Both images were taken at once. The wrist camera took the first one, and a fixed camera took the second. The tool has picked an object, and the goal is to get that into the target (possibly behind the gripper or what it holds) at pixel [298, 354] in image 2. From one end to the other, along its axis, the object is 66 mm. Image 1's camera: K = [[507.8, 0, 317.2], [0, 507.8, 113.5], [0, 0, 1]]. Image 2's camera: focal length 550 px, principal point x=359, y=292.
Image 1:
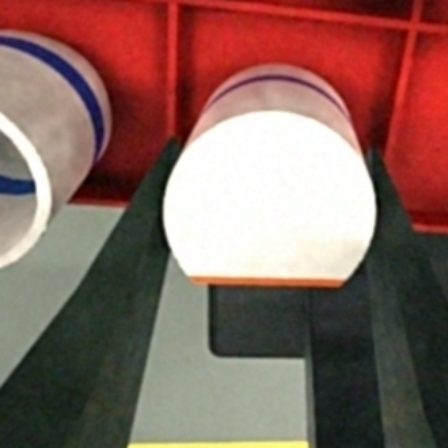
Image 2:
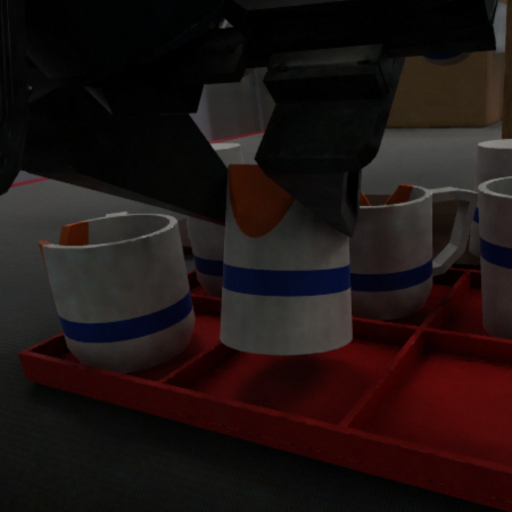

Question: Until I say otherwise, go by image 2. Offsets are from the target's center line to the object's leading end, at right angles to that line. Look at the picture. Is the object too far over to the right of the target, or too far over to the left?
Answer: left
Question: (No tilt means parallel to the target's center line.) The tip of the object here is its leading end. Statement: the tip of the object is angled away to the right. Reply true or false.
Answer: false
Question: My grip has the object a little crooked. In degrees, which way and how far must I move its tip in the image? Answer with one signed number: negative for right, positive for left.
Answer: -6.5°
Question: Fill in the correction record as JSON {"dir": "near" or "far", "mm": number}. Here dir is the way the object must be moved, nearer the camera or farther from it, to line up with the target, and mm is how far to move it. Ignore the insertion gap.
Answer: {"dir": "far", "mm": 1.3}
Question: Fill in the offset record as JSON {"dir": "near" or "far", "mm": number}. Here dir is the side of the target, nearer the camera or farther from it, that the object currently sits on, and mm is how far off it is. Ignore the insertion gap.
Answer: {"dir": "near", "mm": 1.3}
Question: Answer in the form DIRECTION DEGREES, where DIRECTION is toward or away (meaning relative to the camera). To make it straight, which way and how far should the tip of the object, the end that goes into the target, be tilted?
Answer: away 10.6
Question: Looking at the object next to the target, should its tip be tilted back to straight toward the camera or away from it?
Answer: Its tip should be tilted back away from the camera.
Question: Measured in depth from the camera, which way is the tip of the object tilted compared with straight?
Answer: Toward the camera
